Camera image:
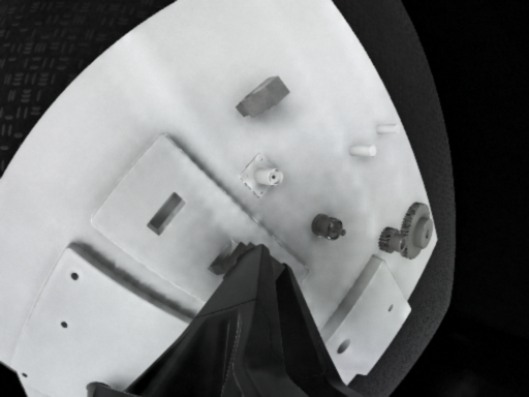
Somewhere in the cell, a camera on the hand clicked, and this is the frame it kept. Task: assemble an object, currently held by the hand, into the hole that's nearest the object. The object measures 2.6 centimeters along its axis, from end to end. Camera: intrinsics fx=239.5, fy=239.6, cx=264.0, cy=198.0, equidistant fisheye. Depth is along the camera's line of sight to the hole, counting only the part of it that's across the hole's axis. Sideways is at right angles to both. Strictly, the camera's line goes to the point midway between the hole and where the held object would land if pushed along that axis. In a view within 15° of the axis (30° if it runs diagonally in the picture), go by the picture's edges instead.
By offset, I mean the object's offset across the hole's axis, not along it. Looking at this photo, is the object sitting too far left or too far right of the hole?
It's sitting too far right.
